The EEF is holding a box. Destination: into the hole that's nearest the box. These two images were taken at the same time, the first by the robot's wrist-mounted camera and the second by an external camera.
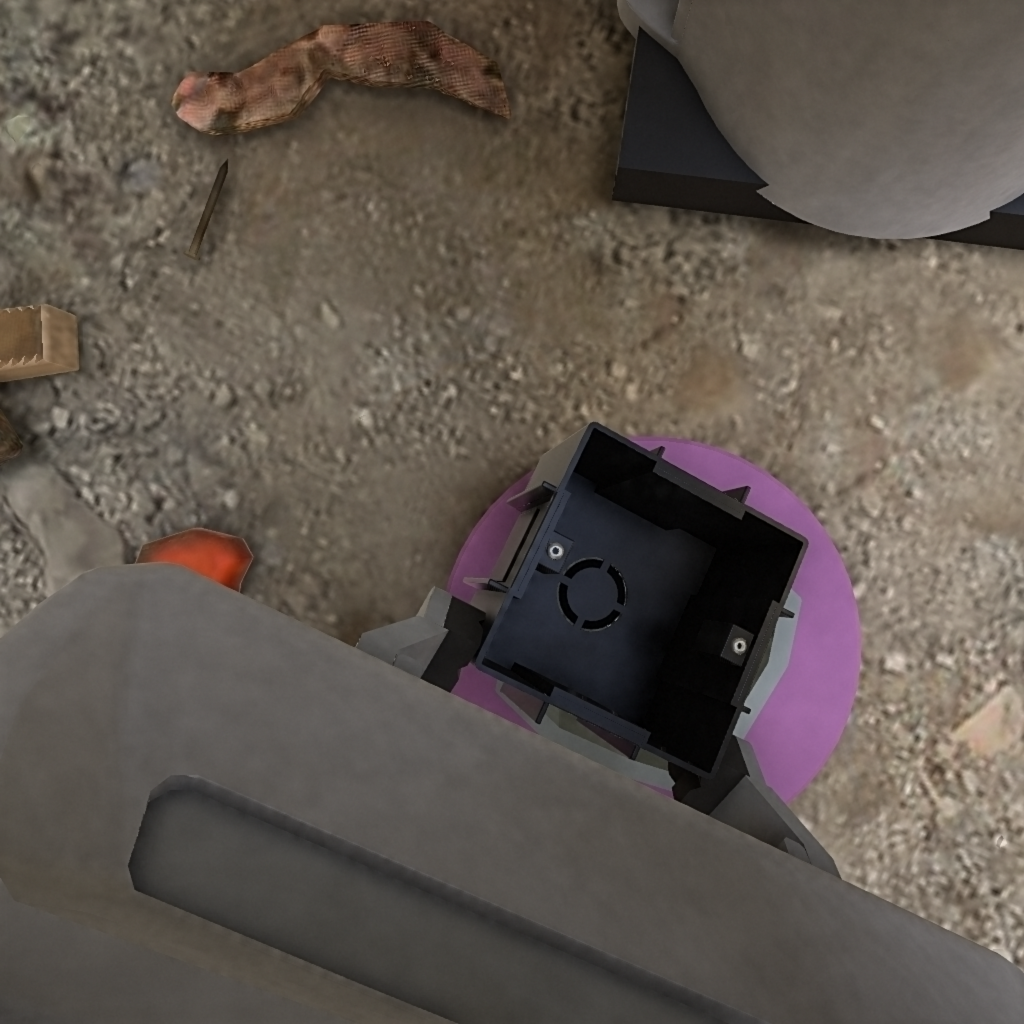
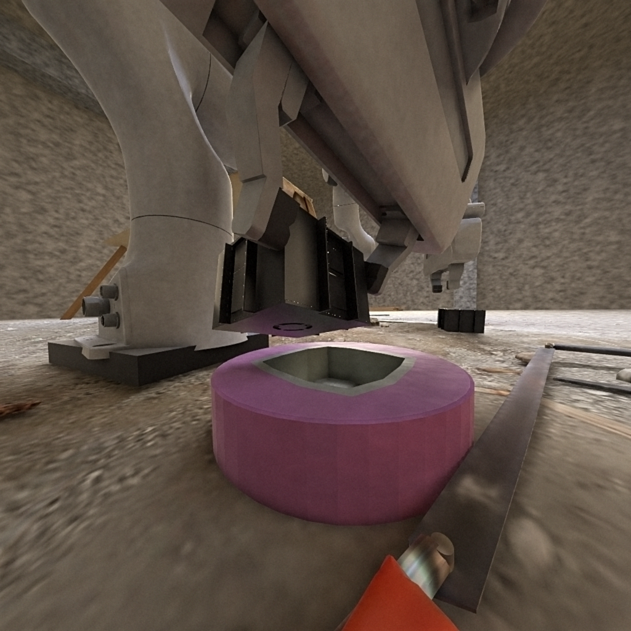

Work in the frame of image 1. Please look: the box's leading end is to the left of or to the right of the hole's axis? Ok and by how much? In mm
Left, 19 mm

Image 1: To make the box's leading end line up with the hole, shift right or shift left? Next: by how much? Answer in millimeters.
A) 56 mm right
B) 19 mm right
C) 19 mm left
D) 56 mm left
B

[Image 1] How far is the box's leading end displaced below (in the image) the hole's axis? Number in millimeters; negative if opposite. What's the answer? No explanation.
-20

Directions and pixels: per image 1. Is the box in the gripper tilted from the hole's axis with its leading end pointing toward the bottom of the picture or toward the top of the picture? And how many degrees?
Down, 6 degrees

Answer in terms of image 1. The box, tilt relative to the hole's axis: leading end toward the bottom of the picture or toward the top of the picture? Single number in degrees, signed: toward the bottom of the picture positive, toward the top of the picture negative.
6

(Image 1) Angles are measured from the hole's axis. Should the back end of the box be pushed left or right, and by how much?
Left, 15°

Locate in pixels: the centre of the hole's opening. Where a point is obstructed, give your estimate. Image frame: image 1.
[646, 645]

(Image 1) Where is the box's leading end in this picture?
[591, 594]

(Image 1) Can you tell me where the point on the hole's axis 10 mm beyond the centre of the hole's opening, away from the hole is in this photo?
[650, 652]

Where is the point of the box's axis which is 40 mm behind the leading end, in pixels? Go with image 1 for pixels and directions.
[642, 598]

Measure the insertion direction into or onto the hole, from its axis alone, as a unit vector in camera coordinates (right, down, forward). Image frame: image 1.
[0.06, -0.01, 1.00]

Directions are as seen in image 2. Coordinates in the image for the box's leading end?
[292, 327]

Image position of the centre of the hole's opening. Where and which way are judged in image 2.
[334, 359]

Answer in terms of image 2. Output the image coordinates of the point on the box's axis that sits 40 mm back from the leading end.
[292, 263]

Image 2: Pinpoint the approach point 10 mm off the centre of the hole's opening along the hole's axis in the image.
[334, 344]

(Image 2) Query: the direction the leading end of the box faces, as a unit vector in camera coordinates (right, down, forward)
[0.04, 0.97, -0.24]

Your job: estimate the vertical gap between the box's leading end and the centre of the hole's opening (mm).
22 mm

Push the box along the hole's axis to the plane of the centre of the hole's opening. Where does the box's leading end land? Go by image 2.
[293, 366]

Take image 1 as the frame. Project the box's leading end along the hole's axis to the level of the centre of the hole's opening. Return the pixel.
[587, 585]

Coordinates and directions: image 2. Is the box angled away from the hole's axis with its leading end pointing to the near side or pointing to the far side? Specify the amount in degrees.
Near side, 16 degrees

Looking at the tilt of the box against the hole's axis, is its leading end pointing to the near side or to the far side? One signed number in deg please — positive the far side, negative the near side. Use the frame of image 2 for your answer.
-16
